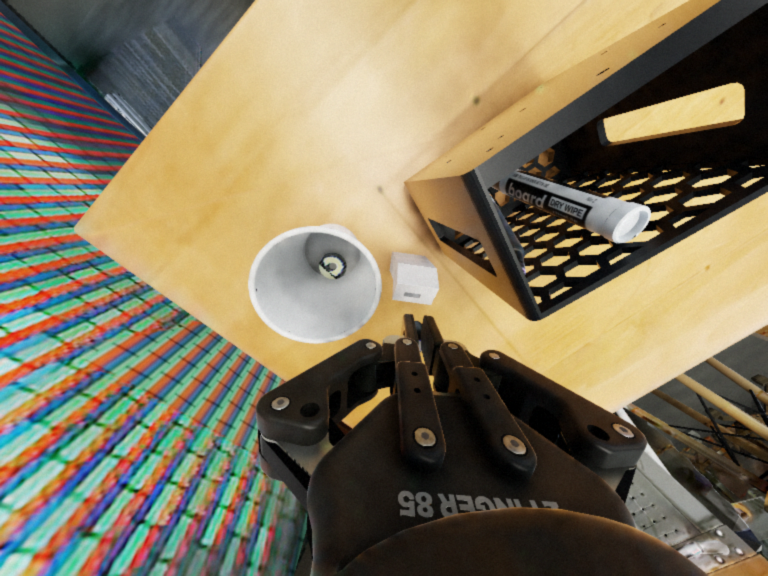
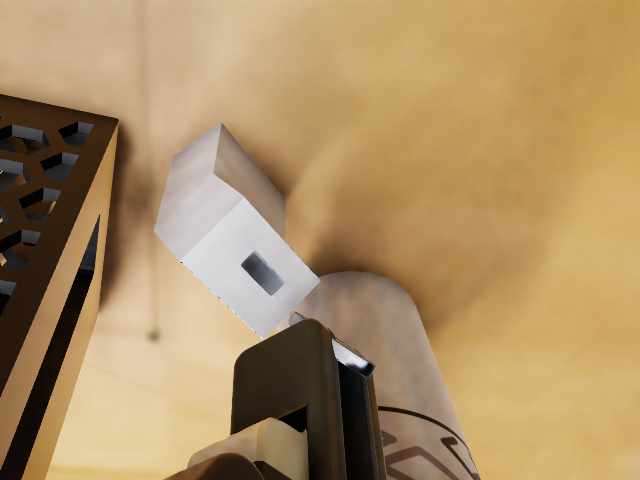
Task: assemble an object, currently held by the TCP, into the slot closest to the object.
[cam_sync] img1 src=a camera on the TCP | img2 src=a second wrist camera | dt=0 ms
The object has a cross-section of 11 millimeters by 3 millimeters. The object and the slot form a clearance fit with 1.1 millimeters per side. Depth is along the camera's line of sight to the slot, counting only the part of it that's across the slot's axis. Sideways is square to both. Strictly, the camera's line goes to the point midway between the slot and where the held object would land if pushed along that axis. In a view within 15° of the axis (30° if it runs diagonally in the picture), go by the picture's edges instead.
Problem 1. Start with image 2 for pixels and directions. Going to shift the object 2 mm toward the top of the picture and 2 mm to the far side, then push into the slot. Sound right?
Not yet. Tilt the object's back end 5.1° toward the bottom of the picture and 2.7° to the near side, pivoting on its leading end. Twist it 11.3° clockwise, as seen from its back end. Then make that move, and push it straight in.
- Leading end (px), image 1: (415, 321)
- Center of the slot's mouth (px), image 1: (412, 295)
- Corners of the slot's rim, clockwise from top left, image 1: (404, 292), (421, 294), (419, 298), (403, 296)
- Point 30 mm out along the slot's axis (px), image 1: (412, 327)
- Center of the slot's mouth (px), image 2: (263, 273)
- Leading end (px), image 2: (299, 320)
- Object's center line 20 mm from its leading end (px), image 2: (352, 358)
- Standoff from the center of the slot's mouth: 26 mm
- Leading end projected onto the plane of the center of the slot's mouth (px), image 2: (252, 276)
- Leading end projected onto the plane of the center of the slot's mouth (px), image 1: (414, 293)
